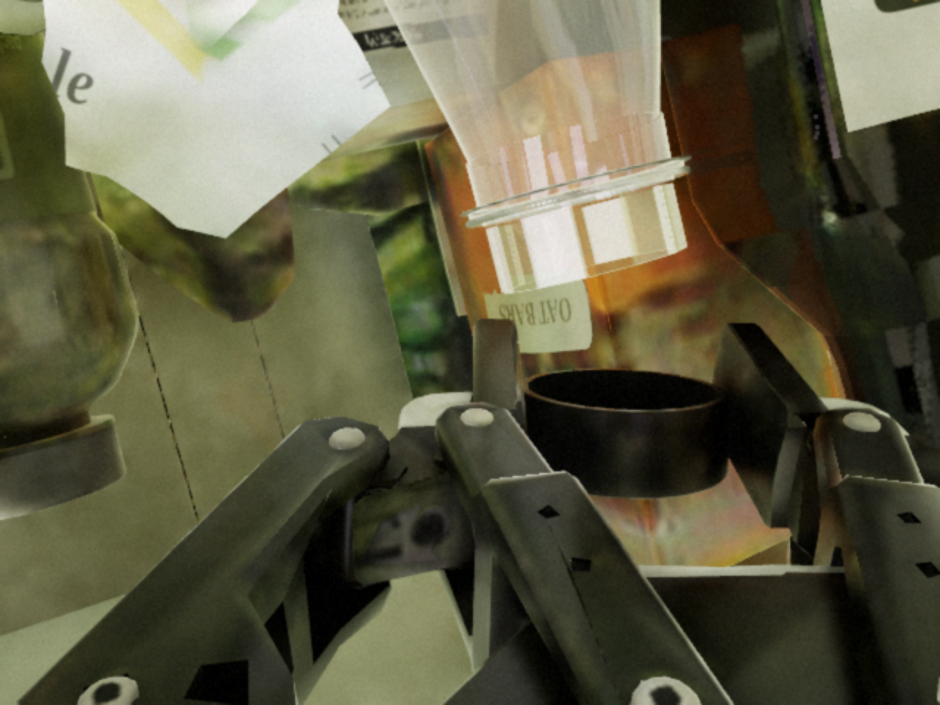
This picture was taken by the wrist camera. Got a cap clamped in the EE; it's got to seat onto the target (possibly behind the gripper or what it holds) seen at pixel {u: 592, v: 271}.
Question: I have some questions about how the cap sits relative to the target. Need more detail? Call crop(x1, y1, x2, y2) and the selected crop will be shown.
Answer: crop(320, 90, 740, 510)
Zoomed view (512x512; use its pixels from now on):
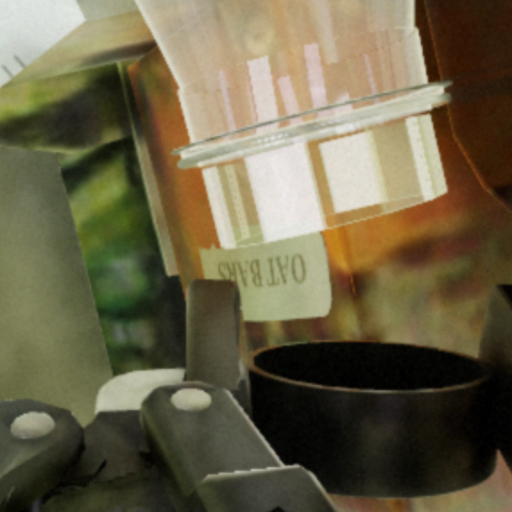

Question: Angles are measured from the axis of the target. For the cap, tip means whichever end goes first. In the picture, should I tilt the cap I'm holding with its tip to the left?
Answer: Yes

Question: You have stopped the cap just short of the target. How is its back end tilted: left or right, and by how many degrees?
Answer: Left, 14°

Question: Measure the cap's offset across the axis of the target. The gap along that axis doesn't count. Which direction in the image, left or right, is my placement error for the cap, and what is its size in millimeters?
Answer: Right, 1 mm

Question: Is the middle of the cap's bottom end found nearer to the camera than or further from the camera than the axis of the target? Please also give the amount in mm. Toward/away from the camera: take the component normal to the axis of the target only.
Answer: Can't tell exactly from this view: somewhere between 5 mm nearer and 15 mm further. A closer look or another angle would help.

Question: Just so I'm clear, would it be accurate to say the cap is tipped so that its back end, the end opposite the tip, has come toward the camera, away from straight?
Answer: No

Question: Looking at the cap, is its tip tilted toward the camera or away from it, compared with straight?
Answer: toward

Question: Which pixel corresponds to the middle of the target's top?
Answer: [331, 221]

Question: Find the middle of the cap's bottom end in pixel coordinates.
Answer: [367, 361]

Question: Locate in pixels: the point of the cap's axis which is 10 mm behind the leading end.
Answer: [365, 424]

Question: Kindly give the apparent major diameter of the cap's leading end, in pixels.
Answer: 257

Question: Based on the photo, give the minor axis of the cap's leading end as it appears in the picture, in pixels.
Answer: 55

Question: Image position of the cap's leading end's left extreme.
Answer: [241, 358]

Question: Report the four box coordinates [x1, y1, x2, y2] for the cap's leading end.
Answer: [241, 337, 498, 392]

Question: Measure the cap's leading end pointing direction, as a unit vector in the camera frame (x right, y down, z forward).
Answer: [0.00, -0.98, -0.18]

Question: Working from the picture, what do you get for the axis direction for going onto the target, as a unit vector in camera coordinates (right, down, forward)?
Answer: [-0.24, -0.97, -0.11]

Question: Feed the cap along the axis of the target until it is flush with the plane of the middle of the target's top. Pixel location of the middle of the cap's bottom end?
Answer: [335, 218]

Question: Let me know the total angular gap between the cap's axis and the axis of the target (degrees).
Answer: 14

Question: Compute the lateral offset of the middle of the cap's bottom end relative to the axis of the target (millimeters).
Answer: 5
